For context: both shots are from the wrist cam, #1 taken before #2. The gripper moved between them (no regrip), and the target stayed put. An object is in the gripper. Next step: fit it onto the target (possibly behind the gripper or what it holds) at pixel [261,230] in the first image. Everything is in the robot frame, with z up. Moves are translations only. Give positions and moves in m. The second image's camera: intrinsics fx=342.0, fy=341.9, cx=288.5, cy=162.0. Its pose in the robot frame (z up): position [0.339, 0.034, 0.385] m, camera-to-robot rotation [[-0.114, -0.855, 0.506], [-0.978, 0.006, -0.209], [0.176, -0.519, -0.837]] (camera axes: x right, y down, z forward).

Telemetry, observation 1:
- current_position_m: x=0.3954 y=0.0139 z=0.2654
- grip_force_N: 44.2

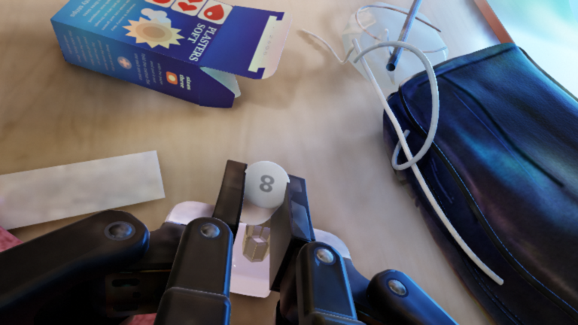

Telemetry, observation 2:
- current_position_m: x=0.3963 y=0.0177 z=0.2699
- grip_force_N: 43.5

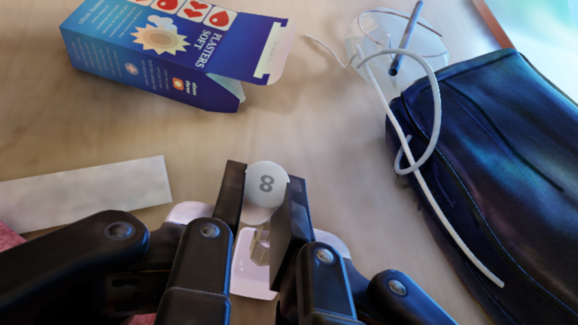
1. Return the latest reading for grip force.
43.5 N

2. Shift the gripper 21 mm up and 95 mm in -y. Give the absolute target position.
x=0.3963 y=-0.0773 z=0.2909
